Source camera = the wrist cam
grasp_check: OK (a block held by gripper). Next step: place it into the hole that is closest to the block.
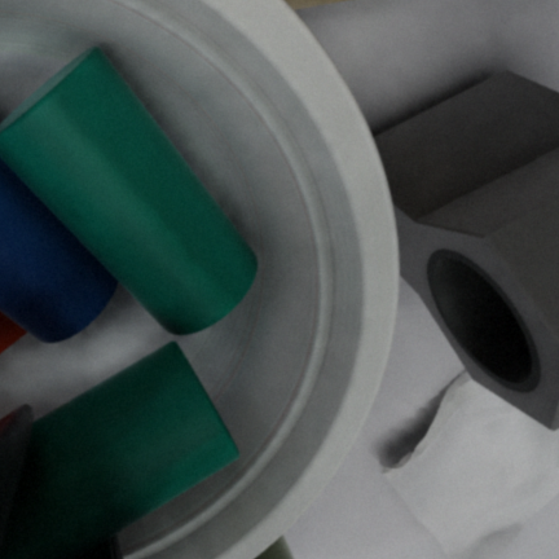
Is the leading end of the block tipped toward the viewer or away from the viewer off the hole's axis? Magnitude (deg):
away, 4.9 degrees
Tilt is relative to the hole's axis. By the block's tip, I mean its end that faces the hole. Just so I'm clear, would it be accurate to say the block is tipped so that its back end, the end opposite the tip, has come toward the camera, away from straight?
Yes
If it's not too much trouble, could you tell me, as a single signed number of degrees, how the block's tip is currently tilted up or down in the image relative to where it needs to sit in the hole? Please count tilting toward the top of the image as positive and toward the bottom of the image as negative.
+4.1°
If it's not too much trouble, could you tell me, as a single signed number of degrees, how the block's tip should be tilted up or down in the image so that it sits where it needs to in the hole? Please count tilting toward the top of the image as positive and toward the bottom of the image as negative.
-4.1°
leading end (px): (207, 396)
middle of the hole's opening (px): (477, 319)
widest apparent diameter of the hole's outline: 148 px
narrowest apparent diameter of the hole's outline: 58 px
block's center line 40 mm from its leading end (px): (49, 490)
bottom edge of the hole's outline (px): (518, 383)
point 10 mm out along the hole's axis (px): (436, 340)
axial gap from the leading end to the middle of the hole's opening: 61 mm
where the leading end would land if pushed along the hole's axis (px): (449, 273)
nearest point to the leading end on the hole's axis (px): (231, 444)
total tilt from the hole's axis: 6.4 degrees
